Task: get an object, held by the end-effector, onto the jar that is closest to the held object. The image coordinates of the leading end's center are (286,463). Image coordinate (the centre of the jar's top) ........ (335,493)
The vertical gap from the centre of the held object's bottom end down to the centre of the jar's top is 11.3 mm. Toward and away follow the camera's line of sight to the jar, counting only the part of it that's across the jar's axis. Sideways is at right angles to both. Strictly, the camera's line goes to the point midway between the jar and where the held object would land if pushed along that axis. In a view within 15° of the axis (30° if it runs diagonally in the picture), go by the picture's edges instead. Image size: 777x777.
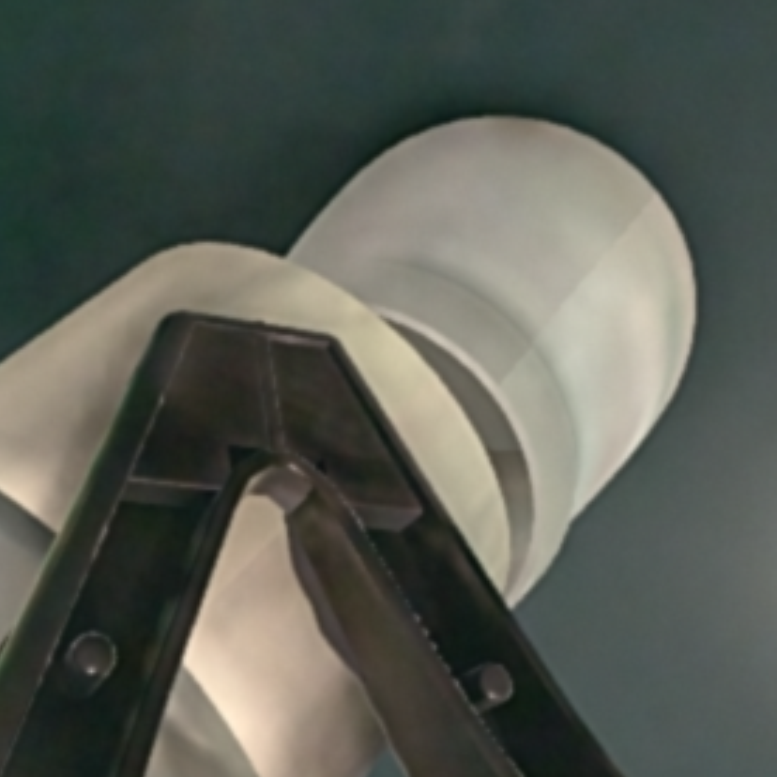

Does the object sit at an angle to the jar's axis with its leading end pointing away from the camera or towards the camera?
towards

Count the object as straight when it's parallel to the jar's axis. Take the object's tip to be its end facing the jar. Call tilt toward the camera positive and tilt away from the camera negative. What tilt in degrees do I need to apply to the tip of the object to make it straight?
-23°

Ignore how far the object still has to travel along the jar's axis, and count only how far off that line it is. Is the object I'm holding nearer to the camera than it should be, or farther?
It's nearer than it should be.

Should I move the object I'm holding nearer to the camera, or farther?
I should move it farther.

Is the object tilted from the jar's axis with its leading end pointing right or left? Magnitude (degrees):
right, 2 degrees

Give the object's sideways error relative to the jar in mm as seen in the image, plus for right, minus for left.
-6.2 mm

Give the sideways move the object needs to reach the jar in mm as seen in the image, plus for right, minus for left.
+6.2 mm

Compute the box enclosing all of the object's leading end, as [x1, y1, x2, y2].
[109, 244, 509, 650]

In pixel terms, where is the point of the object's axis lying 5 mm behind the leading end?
(256,491)

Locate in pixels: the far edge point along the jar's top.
(228,607)

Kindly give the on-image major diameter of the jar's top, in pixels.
413 px

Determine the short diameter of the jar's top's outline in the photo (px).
348 px

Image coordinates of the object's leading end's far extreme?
(215,554)

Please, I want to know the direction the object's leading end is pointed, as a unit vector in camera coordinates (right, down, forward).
[0.64, -0.57, 0.51]

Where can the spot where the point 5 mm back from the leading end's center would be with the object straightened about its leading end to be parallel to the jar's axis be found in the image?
(266,482)

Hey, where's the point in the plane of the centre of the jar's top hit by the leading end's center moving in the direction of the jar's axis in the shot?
(324,424)
